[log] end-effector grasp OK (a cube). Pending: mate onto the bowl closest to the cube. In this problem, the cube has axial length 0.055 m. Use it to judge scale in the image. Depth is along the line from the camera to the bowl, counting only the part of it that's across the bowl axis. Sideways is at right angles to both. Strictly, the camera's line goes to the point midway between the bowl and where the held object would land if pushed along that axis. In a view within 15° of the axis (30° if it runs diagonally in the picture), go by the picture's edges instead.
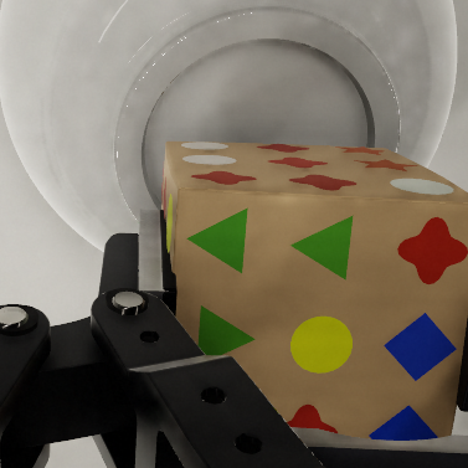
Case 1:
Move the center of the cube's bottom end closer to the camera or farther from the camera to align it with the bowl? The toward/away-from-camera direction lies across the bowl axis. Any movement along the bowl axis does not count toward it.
Closer

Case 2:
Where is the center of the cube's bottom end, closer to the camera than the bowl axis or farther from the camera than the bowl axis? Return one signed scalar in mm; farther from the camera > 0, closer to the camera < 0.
+17.2

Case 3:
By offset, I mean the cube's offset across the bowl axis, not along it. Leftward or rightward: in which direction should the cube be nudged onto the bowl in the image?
Rightward

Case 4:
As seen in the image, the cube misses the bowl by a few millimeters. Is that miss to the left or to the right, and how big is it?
To the left, 6.6 mm

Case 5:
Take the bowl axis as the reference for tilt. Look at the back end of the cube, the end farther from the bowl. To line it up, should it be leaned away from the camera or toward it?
Away

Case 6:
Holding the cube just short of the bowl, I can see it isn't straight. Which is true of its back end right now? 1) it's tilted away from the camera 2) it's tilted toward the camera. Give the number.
2

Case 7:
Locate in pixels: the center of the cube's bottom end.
(267, 249)

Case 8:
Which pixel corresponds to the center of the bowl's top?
(255, 148)

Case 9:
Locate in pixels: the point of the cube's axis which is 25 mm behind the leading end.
(286, 285)

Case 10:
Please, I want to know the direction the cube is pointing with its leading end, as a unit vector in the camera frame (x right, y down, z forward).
[0.02, -0.24, 0.97]

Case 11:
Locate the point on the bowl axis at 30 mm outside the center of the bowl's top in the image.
(279, 202)

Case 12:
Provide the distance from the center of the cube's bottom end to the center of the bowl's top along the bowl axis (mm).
20.3

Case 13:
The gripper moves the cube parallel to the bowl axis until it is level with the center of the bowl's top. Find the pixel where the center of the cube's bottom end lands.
(253, 210)

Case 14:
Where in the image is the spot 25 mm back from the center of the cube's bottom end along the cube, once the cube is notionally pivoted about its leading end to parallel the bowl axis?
(289, 309)

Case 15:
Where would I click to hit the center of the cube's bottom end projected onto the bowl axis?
(271, 183)
